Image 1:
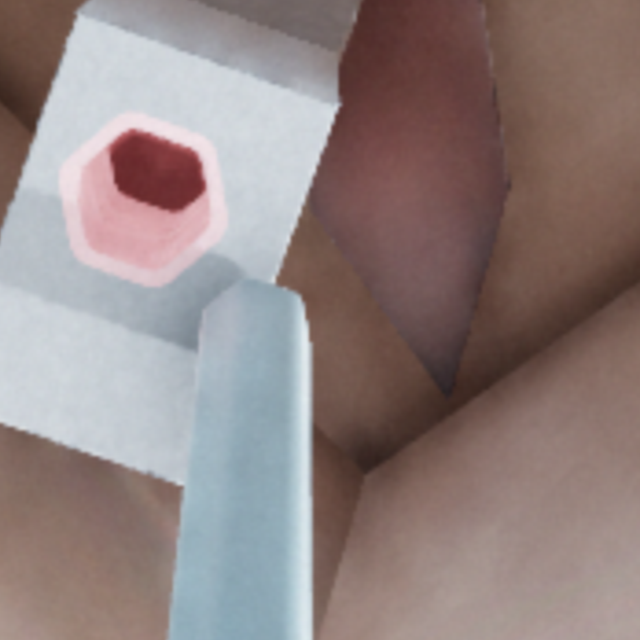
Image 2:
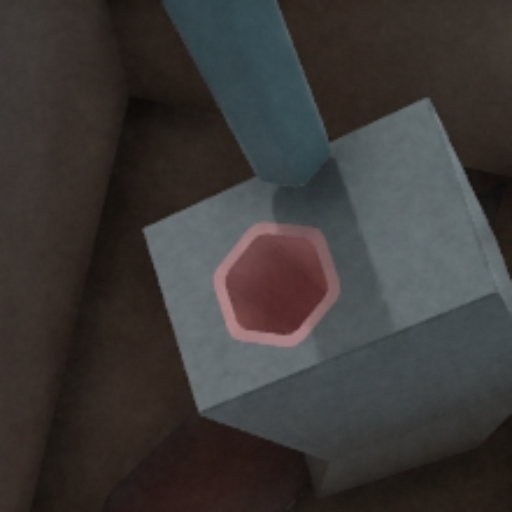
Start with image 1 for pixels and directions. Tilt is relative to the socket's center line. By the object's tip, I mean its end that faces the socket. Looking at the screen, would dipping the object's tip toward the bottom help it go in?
Yes
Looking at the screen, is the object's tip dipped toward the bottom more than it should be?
No
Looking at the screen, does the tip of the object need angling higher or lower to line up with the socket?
Lower
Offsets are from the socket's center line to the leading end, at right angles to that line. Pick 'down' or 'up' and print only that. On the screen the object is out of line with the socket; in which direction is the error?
down
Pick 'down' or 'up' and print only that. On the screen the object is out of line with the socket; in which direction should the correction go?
up
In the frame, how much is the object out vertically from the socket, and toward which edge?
9.9 mm, toward the bottom edge
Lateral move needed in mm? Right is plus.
-8.8 mm
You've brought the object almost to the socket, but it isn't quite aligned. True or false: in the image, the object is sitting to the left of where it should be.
False
